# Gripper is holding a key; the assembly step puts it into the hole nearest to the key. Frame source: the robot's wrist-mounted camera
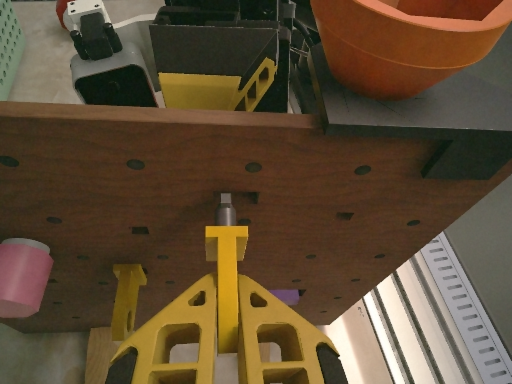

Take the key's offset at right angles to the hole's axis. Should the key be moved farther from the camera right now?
Yes
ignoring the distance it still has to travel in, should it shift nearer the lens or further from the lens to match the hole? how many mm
further from the lens, 3 mm
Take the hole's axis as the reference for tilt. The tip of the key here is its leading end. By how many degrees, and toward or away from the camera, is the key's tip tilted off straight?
3 degrees, toward the camera.
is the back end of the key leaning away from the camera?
yes
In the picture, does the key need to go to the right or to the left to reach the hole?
It needs to go to the right.
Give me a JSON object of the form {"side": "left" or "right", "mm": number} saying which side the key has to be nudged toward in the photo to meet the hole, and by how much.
{"side": "right", "mm": 4}
